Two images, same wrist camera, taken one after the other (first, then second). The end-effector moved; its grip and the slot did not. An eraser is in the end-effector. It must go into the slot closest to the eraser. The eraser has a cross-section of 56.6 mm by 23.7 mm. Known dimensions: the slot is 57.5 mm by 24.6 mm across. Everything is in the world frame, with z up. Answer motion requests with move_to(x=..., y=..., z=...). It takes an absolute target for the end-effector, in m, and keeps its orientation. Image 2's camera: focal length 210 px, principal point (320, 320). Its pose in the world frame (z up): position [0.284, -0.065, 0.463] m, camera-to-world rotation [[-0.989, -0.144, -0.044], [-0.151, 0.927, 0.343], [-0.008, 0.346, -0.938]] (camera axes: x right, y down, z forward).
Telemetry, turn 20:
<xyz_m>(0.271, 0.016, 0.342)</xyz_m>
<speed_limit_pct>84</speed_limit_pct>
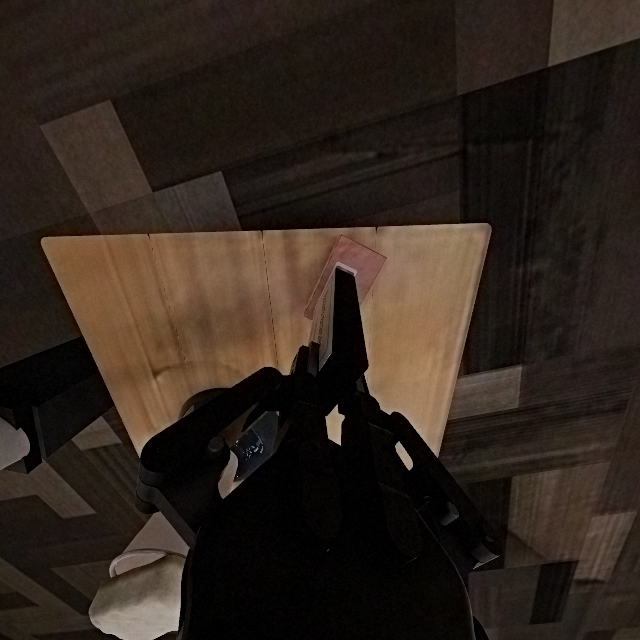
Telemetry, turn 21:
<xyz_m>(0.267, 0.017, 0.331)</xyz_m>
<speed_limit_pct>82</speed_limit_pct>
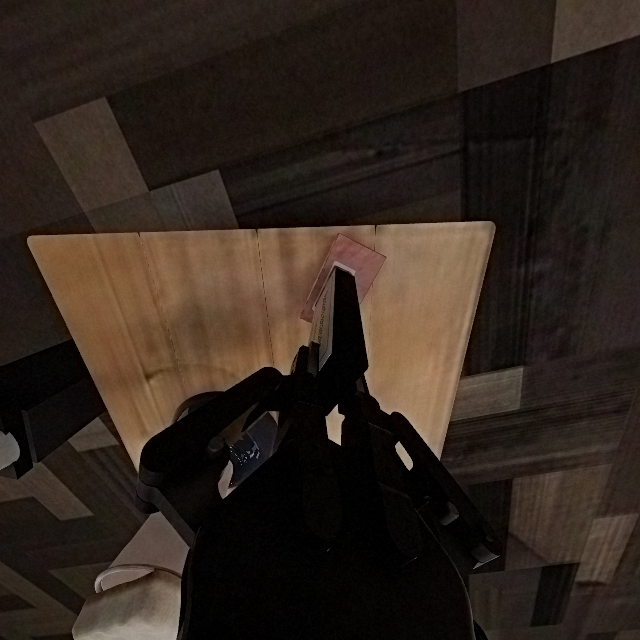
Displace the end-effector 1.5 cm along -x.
move_to(x=0.252, y=0.017, z=0.331)
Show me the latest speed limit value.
82%
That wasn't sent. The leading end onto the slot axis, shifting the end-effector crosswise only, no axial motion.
move_to(x=0.267, y=0.019, z=0.331)
